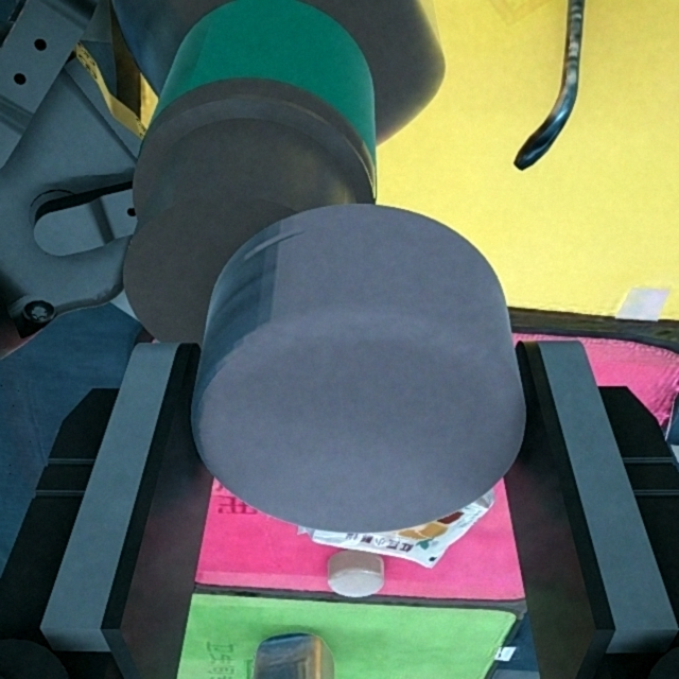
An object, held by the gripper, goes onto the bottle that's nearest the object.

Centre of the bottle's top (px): (240, 294)
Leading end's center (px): (357, 327)
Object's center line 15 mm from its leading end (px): (357, 410)
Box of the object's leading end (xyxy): [210, 201, 505, 424]
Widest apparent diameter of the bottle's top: 236 px
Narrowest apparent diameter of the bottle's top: 176 px
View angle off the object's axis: 42 degrees
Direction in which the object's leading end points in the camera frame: [0.02, -0.68, 0.74]
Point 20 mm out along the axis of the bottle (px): (223, 405)
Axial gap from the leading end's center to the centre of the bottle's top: 4.1 mm
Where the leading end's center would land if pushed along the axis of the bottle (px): (357, 306)
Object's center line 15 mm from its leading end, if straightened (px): (358, 412)
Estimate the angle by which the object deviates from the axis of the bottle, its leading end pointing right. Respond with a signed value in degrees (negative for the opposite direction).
+1
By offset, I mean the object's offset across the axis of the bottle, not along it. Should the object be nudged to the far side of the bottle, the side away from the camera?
No
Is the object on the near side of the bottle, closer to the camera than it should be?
No
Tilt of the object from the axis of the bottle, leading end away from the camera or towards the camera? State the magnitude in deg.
1 degree away
